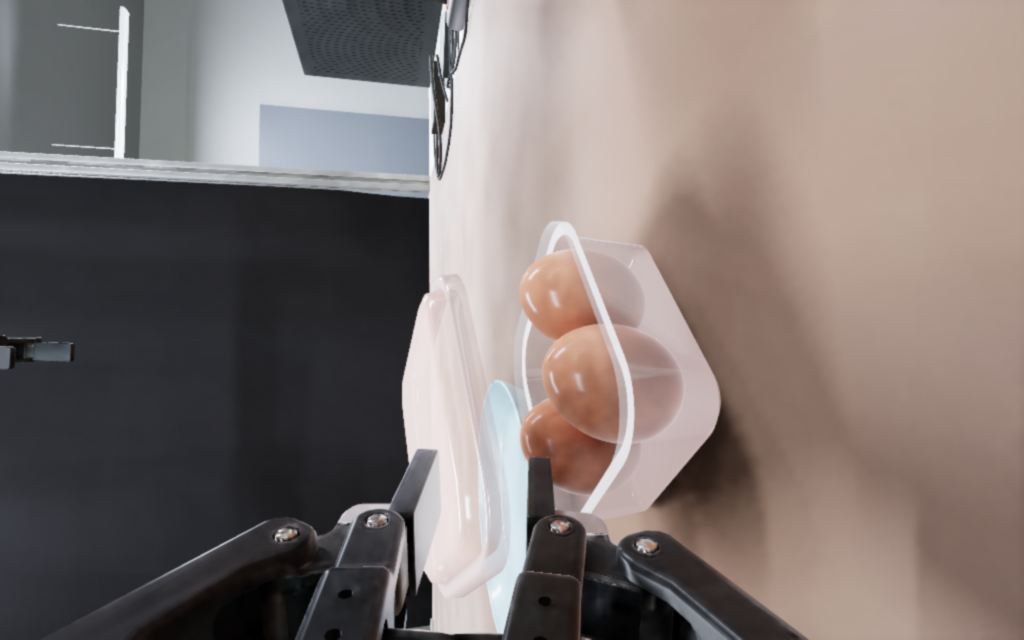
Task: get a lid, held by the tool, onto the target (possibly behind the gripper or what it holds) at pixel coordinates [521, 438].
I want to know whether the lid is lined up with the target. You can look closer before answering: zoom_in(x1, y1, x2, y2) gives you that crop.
zoom_in(250, 160, 680, 590)
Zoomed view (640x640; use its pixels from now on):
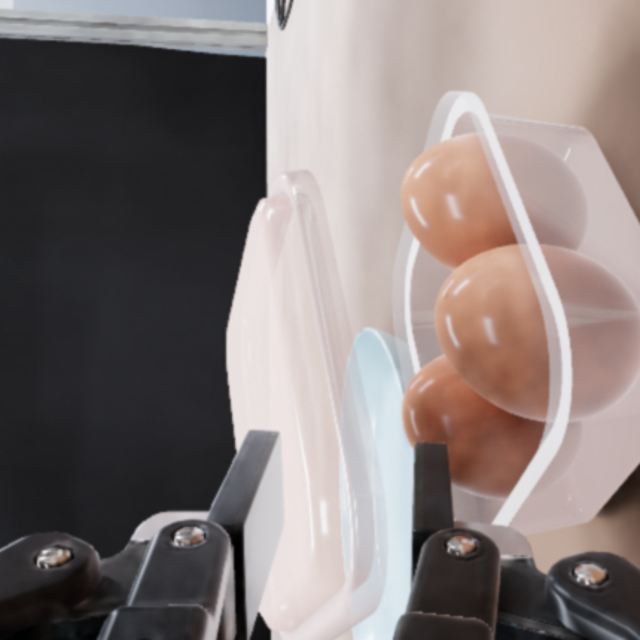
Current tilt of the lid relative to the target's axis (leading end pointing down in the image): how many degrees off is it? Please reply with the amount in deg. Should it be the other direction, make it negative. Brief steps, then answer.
Leading end at [304, 413]
10 mm back along its center line: [266, 418]
If it were straight, that would be at [265, 415]
The difference has a component of 2.3 px down in the image
At about 4.05 px/mm, that's 2.3 / 4.05 = 0.6 mm
Its tail end leans asin(0.6 / 10) = 3° that way, so its leading end points up in the image
So: -3
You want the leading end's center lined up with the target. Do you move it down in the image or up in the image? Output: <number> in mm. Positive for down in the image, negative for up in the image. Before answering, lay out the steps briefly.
Leading end at [304, 413], target at [404, 414]
Gap along the axis ≈ 26.4 mm
Pushed straight on, it lands at [404, 408]
Its miss has a component of 6.4 px up in the image
Scale that way ≈ 3.87 px/mm
Offset = 6.4 / 3.87 = 1.7 mm
So: 1.7
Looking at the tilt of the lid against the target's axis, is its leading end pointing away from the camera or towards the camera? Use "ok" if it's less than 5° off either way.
Away
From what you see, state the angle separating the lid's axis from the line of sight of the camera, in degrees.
77°
